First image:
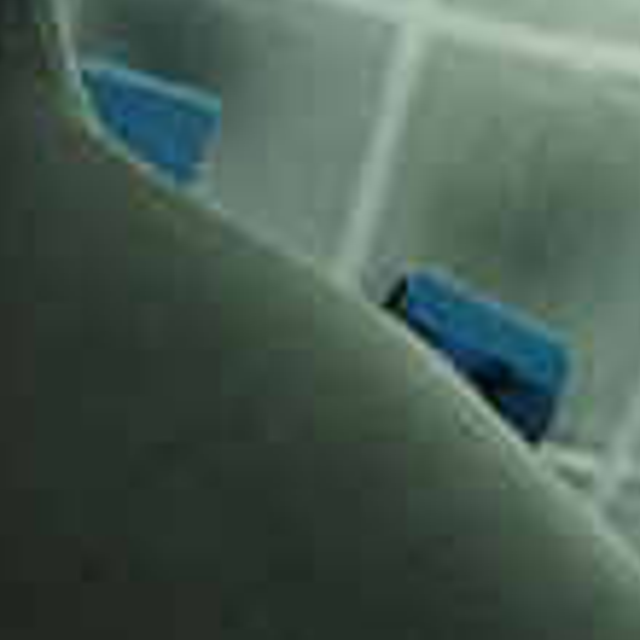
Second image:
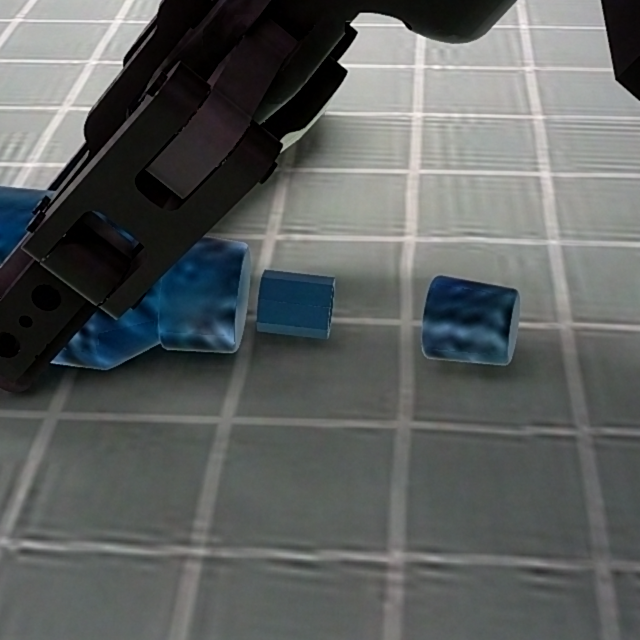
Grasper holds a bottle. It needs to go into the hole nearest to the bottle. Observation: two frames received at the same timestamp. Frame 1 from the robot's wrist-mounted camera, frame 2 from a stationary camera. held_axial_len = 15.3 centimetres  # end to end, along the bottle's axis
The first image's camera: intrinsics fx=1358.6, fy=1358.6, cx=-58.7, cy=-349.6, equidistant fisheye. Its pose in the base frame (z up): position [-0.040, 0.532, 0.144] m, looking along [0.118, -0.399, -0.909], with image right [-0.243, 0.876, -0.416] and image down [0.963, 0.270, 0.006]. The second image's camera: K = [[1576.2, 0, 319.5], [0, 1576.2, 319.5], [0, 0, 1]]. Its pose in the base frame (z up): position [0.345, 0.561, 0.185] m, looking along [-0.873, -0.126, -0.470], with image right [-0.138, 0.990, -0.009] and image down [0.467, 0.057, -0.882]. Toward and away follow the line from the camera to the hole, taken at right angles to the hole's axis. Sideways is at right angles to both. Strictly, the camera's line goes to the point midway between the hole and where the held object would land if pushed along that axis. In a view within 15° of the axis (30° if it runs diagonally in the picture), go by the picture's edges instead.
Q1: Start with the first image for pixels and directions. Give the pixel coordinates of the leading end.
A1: (199, 163)
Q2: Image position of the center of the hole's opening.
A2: (370, 342)
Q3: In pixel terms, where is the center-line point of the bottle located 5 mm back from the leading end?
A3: (154, 148)
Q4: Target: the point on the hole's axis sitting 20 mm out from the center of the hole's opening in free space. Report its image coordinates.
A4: (200, 256)
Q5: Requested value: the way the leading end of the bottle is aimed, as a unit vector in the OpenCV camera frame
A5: [0.91, 0.24, -0.33]
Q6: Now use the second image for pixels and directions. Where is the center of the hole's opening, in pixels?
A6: (429, 316)
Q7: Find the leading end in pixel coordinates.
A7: (331, 308)
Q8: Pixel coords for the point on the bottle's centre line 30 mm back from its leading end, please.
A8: (205, 294)
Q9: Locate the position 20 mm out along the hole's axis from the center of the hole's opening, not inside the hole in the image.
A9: (344, 304)
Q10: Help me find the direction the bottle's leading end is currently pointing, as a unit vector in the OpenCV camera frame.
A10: [0.99, 0.11, -0.06]
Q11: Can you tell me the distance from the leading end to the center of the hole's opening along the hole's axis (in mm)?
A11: 24.9 mm
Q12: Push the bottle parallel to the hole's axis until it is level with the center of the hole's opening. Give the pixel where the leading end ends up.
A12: (435, 322)
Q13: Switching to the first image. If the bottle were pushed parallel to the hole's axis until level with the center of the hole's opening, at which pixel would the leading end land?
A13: (408, 269)
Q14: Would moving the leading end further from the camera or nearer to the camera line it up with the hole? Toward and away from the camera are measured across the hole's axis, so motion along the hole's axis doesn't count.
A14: nearer
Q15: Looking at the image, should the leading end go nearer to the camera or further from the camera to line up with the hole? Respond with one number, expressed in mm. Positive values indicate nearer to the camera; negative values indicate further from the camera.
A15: 1.5
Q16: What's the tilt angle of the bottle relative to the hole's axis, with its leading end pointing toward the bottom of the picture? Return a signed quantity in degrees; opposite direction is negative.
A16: -10
